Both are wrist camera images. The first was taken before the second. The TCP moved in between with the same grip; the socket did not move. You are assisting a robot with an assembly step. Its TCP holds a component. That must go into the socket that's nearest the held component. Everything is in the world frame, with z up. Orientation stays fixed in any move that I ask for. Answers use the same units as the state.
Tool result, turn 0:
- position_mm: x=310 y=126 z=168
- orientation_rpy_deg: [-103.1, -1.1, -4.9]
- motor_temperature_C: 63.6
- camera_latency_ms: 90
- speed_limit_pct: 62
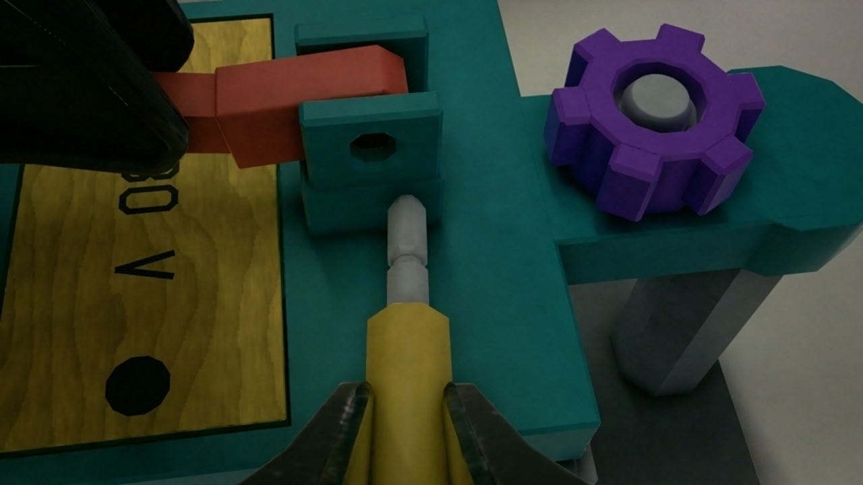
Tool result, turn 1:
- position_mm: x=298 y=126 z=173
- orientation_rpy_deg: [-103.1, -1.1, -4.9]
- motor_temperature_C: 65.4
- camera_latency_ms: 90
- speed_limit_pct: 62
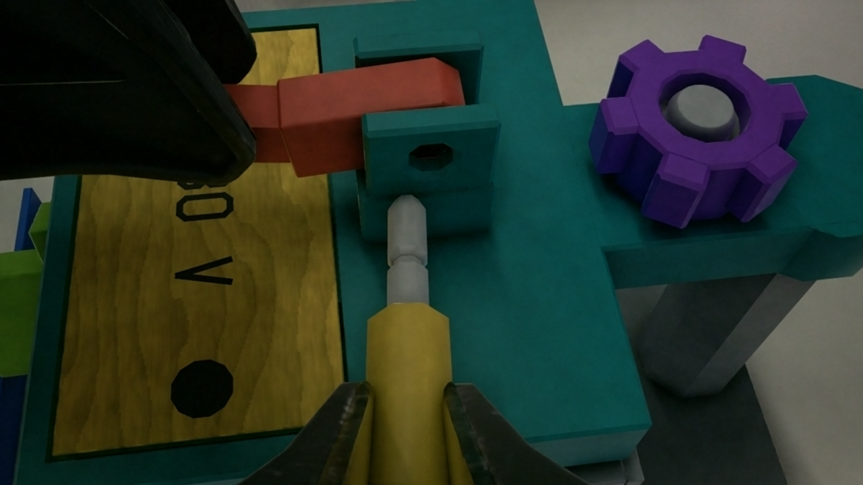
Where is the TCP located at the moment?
x=298 y=126 z=173
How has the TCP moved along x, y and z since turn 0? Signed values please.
x=-12 y=0 z=5
